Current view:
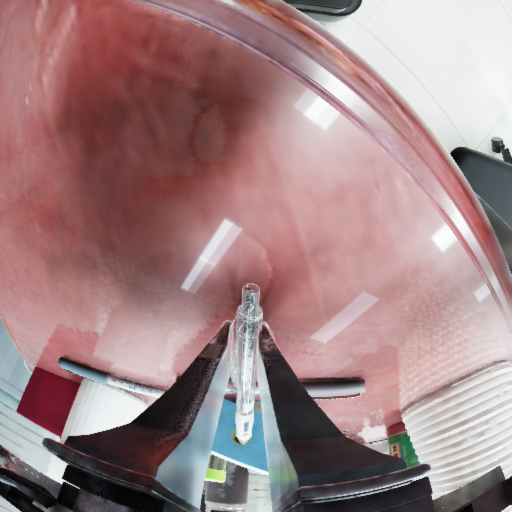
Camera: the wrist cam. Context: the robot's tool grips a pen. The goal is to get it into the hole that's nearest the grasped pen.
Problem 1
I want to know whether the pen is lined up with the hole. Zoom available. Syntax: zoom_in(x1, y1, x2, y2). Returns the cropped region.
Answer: zoom_in(210, 390, 310, 490)
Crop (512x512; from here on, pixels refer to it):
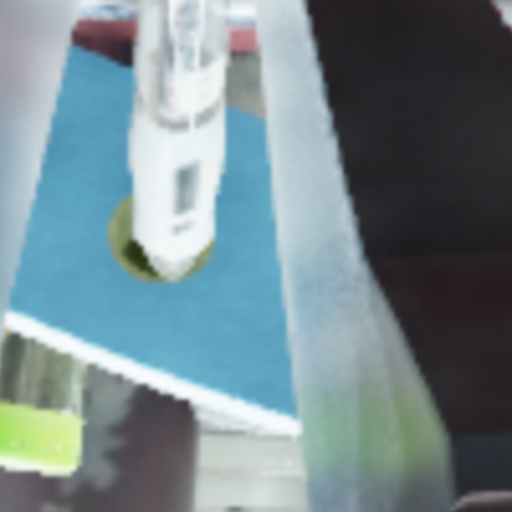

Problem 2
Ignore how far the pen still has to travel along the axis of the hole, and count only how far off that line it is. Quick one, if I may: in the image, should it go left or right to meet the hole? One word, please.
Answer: left

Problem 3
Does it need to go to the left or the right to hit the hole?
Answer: left

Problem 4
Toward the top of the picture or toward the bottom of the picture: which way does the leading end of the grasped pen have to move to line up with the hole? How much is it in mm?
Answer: Up, 7 mm

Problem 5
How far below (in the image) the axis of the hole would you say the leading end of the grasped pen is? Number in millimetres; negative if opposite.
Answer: +7

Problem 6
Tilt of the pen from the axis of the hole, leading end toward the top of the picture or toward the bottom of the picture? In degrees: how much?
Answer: Down, 13°

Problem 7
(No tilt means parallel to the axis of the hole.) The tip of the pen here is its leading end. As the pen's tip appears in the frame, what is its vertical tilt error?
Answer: Tip tilted down

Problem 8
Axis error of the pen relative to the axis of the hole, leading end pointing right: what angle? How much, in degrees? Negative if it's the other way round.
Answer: +1

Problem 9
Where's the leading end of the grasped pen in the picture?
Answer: (171, 271)

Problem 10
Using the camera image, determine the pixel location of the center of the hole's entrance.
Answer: (161, 234)

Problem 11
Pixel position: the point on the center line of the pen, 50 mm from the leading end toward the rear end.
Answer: (177, 123)

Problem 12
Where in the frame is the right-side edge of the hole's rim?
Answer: (207, 235)

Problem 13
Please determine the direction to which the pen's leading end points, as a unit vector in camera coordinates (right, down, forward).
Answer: [-0.05, 0.90, 0.44]

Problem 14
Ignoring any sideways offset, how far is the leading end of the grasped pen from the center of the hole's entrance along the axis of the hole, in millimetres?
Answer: Hard to tell when looking along the axis: probably 3 to 25 mm. A look from the side would help.

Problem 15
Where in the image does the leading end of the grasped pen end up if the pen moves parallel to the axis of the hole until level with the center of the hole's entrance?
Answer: (170, 277)

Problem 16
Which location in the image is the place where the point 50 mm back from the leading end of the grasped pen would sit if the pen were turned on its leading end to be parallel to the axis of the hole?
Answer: (180, 213)
